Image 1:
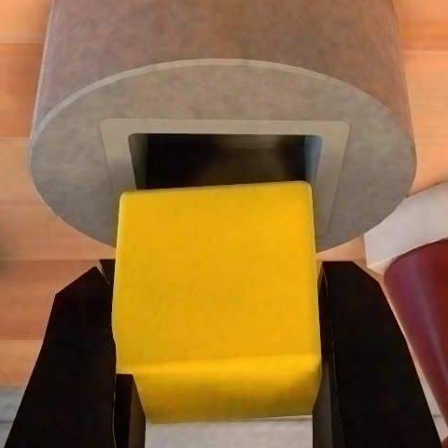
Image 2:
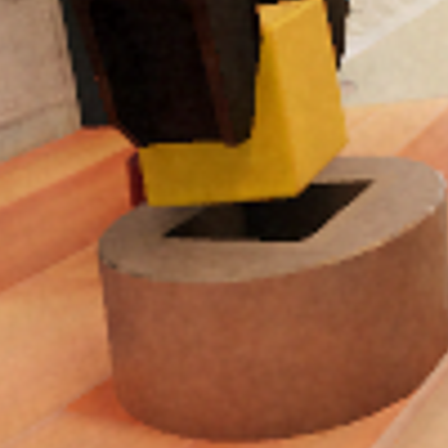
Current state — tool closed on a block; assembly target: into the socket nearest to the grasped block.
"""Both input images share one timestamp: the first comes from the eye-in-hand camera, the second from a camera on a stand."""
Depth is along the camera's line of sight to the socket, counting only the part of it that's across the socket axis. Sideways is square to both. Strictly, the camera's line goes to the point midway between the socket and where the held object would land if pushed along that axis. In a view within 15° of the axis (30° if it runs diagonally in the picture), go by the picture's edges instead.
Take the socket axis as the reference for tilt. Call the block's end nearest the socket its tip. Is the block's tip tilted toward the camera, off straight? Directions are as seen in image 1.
Yes.

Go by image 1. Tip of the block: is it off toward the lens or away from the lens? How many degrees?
Toward the lens, 2°

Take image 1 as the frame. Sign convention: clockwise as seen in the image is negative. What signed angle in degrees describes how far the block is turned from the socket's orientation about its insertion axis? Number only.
7

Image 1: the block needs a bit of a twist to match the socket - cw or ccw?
cw

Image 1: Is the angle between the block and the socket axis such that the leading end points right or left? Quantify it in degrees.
0°

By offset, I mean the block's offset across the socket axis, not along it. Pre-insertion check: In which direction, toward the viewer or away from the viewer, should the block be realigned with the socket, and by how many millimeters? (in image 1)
Toward the viewer, 3 mm
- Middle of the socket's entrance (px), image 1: x=226, y=184
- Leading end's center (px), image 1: x=226, y=225
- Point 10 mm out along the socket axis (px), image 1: x=226, y=236
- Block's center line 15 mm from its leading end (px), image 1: x=226, y=309
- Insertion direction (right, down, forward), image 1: [-0.05, -0.85, 0.52]
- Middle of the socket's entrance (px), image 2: x=270, y=210
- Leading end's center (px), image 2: x=252, y=177
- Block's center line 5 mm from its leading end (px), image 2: x=248, y=151
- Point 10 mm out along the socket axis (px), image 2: x=263, y=157
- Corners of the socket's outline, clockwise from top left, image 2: x=157, y=238, x=241, y=184, x=377, y=179, x=305, y=241
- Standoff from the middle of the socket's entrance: 6 mm
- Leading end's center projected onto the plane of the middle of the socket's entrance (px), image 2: x=256, y=210
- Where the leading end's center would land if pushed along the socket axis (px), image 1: x=226, y=193

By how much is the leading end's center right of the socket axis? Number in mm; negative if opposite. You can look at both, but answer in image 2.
-3
